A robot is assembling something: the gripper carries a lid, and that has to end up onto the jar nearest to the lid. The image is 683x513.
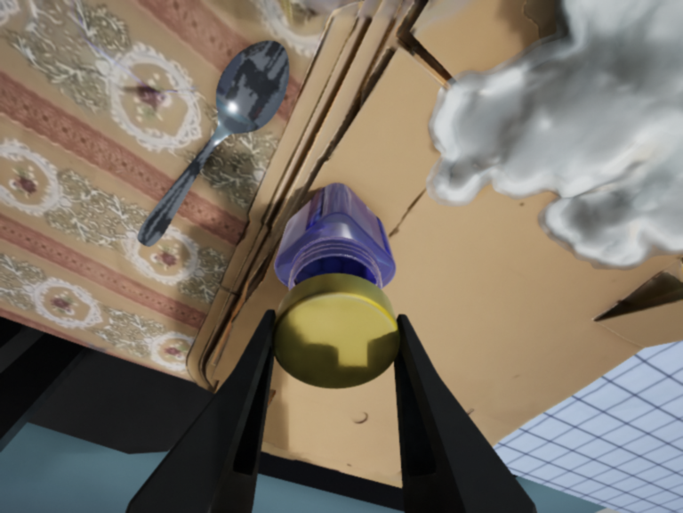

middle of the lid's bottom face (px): (335, 322)
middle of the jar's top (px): (335, 293)
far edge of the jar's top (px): (335, 327)
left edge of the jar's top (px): (288, 293)
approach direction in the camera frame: [-0.01, -0.52, 0.85]
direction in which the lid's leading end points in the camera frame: [-0.02, -0.48, 0.88]
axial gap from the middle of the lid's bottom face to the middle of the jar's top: 25.8 mm
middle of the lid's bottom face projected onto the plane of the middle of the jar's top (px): (335, 290)
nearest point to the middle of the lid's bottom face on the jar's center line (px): (335, 326)

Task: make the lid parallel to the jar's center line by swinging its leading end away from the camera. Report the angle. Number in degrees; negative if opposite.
-3
